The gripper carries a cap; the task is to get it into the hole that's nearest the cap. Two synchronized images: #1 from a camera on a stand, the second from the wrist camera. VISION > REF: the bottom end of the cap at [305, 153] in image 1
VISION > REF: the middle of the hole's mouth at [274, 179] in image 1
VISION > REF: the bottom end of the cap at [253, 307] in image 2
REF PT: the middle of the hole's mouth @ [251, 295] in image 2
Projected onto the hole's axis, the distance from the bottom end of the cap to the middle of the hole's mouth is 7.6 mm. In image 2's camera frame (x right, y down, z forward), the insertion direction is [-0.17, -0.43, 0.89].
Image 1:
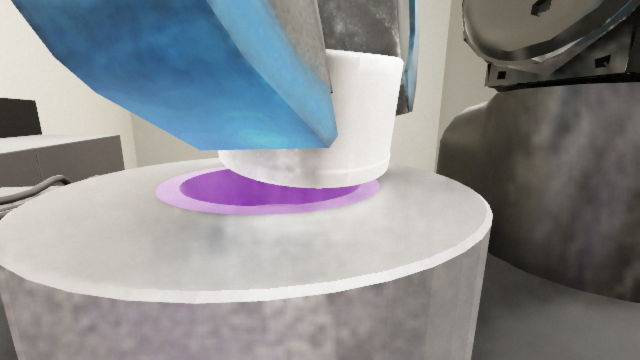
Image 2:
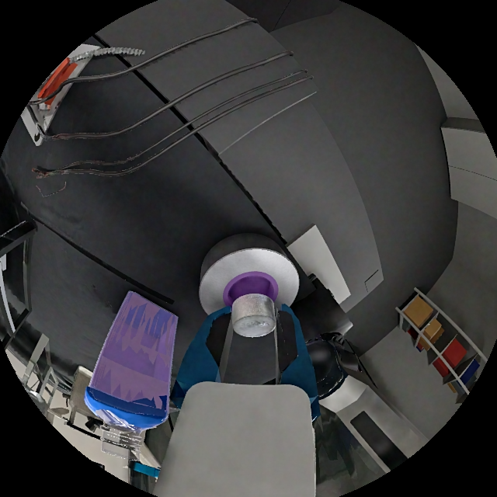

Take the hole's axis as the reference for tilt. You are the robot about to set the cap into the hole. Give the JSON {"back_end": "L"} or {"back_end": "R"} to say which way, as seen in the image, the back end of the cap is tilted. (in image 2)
{"back_end": "L"}

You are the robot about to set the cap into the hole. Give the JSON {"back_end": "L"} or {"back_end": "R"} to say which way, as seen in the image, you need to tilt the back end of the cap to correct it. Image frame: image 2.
{"back_end": "R"}

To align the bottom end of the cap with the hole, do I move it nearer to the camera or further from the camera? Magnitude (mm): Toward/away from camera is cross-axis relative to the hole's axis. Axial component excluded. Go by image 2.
nearer, 9 mm

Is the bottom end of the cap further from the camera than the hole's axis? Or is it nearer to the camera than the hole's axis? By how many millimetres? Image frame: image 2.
further, 9 mm

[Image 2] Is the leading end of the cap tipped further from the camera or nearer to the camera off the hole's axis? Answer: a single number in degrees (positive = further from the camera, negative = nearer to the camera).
-7

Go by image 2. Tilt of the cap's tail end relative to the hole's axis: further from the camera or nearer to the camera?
further

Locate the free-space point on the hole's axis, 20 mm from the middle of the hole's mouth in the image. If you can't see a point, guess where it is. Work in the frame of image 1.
[272, 102]

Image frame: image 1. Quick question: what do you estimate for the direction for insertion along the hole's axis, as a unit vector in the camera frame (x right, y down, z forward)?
[-0.01, 0.98, 0.22]

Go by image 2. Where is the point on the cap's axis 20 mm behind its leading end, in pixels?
[254, 324]

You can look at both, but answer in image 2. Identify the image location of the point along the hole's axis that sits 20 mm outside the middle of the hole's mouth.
[255, 309]

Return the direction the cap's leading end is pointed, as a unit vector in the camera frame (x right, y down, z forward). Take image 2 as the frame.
[-0.04, -0.56, 0.83]

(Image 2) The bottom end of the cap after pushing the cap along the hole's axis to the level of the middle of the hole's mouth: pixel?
[251, 302]

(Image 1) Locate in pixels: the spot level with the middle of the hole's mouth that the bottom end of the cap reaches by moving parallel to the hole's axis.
[305, 183]

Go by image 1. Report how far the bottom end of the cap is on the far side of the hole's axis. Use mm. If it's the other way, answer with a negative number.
-5

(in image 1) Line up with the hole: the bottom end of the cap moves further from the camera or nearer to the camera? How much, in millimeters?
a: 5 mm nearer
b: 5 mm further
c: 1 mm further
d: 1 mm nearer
b
